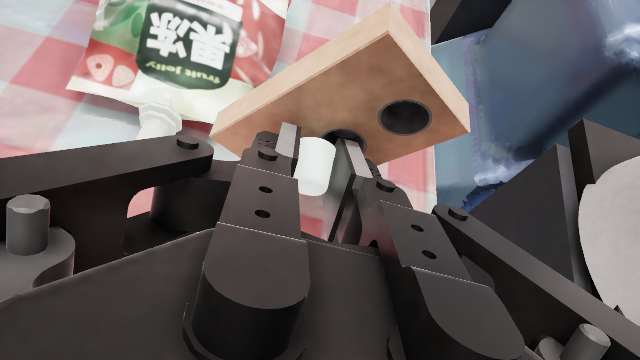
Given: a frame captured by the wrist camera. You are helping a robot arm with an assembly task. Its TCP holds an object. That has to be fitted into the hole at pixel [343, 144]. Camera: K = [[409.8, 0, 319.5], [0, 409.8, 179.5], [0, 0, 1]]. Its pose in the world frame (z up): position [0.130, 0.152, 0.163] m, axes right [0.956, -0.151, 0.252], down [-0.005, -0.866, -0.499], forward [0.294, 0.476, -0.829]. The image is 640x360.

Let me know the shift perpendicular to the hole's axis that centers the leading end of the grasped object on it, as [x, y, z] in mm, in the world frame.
[9.6, -3.0, -2.1]

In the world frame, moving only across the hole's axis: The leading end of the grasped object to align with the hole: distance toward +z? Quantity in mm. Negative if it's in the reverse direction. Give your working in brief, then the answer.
Move to the right ≈ 9.5 mm, along [0.94, -0.30, 0.17]
Move further from the camera ≈ 3.8 mm, along [0.17, -0.05, -0.98]
z: 9.5 × 0.17 + 3.8 × -0.98 = -2.1 mm
So: -2.1

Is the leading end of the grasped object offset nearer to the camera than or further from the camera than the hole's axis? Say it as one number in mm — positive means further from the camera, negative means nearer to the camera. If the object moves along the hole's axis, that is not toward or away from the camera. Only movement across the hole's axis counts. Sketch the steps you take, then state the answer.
Leading end at (315, 147), hole at (343, 144)
Gap along the axis ≈ 6.5 mm
Pushed straight in, it lands at (318, 133)
Its miss has a component of 6.6 px nearer to the camera
Scale that way ≈ 1.71 px/mm
Offset = 6.6 / 1.71 = 3.9 mm
So: -3.9

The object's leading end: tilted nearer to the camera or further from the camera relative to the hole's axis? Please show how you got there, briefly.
If it were straight, the object would be seen about 53° from end-on
It's seen about 61° from end-on
Its tail end leans 61 - 53 = 8° further from the camera, so its leading end points nearer to the camera
So: nearer

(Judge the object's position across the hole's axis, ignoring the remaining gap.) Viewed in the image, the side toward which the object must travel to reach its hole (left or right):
Right

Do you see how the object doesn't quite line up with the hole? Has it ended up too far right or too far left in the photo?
It's ended up too far left.

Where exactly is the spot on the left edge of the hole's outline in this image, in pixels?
(321, 140)

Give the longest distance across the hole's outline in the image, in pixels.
43 px

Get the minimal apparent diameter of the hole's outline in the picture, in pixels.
27 px

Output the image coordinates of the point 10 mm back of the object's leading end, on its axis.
(310, 172)

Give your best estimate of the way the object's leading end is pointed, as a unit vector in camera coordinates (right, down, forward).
[0.18, -0.89, 0.42]

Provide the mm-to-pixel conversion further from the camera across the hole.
1.7

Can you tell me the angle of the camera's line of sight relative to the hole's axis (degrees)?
52°

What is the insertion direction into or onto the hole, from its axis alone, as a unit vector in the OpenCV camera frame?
[0.14, -0.83, 0.54]

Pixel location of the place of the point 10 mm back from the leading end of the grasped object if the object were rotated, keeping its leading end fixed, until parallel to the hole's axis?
(311, 170)

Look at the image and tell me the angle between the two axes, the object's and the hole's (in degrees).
8°
